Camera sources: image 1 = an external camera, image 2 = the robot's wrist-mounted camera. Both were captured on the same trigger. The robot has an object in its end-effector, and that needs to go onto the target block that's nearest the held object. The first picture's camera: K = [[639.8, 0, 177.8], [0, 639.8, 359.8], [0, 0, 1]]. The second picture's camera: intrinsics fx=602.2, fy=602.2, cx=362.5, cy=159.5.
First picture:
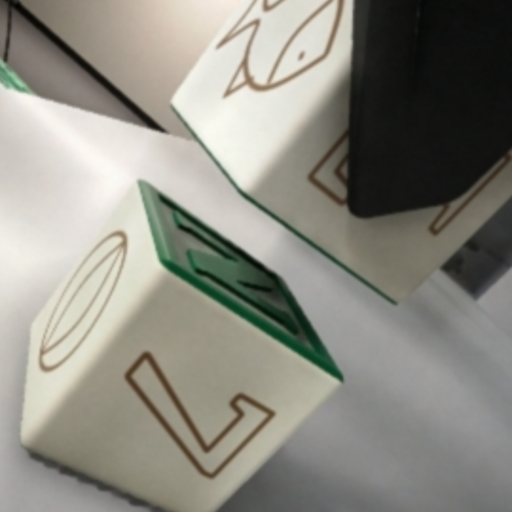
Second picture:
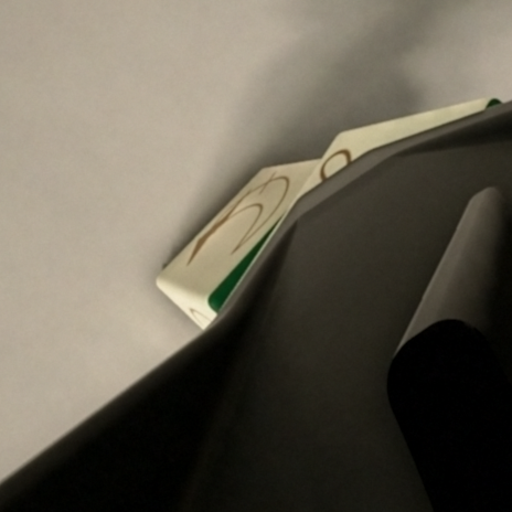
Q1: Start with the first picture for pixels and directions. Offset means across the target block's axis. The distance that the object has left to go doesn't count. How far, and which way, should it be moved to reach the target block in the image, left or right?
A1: 2 mm right
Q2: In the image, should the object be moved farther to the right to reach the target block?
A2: Yes
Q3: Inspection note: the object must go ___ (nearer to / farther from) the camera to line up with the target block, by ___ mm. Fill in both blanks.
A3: Nearer to, 3 mm
